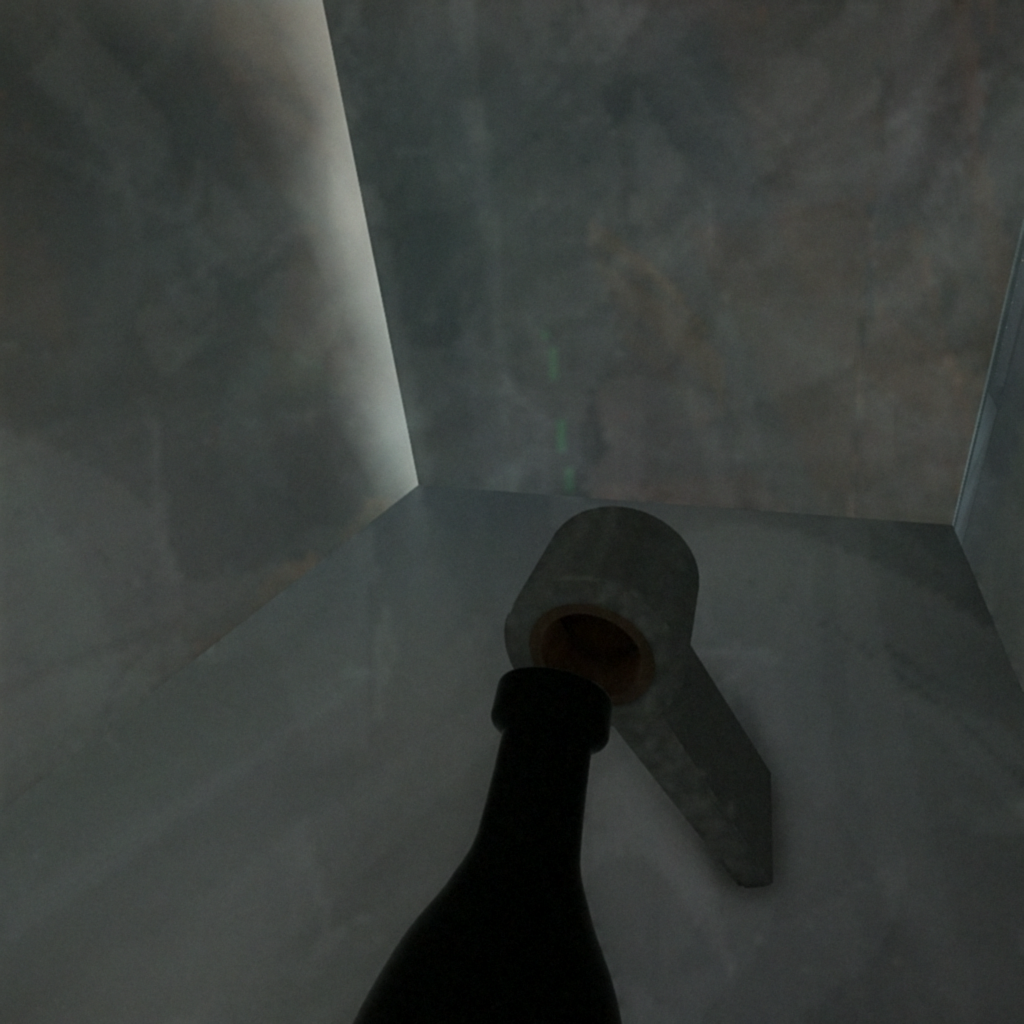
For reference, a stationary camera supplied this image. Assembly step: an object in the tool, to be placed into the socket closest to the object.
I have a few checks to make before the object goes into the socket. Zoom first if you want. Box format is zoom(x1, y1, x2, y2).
zoom(230, 394, 860, 1024)
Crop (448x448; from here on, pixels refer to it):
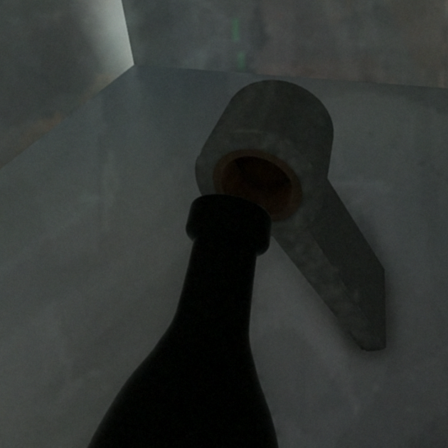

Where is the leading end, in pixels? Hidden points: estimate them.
(231, 210)

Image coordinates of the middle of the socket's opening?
(255, 186)

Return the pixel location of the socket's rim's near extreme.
(266, 160)

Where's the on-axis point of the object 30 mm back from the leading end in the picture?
(200, 382)

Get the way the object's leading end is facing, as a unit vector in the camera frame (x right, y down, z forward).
[0.21, -0.76, 0.61]

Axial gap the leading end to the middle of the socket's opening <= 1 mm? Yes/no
no

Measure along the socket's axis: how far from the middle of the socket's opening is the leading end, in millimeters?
15.5 mm

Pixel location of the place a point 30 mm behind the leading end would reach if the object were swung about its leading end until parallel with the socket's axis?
(175, 349)

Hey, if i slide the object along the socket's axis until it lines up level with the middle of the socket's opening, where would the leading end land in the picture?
(250, 165)

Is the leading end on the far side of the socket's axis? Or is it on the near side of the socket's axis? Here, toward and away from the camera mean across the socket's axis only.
near side

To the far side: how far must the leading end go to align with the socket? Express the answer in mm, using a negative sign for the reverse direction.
+5.7

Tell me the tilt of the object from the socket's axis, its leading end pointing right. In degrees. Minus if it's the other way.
-11

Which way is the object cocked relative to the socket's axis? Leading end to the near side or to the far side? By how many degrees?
near side, 21°
